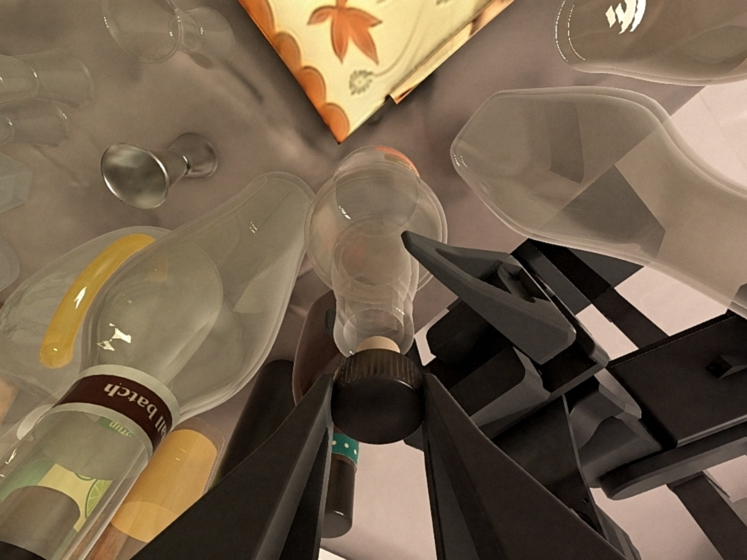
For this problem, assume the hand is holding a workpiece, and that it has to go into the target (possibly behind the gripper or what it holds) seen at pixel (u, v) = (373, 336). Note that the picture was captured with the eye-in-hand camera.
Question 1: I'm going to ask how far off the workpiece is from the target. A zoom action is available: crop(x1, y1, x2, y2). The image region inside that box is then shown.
crop(280, 280, 440, 440)
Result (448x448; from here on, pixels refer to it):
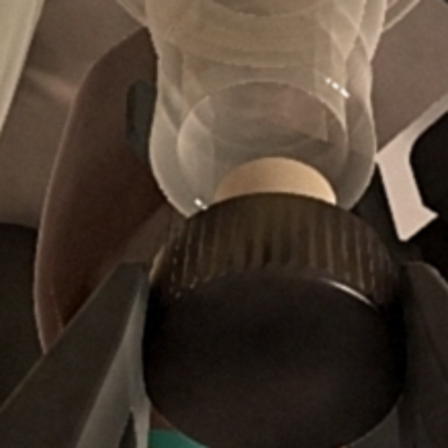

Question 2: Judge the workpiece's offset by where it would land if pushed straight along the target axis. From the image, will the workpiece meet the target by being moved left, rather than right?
Yes

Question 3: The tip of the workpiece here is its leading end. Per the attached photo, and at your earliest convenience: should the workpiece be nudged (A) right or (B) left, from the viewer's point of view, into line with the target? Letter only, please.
B

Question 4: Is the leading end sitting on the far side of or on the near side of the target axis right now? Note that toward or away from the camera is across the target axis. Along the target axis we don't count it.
Far side

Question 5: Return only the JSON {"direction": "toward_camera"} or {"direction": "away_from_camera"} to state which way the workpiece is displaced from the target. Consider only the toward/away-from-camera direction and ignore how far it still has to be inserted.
{"direction": "away_from_camera"}
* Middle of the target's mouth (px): (262, 157)
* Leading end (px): (274, 202)
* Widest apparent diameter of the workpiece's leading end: 121 px
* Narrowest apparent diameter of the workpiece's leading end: 96 px
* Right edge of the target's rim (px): (350, 157)
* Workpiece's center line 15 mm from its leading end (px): (274, 287)
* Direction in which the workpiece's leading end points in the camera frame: [0.01, -0.46, 0.89]
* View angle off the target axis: 37 deg
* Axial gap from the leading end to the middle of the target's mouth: 6.9 mm
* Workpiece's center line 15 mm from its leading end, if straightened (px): (274, 288)
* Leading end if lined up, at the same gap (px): (262, 191)
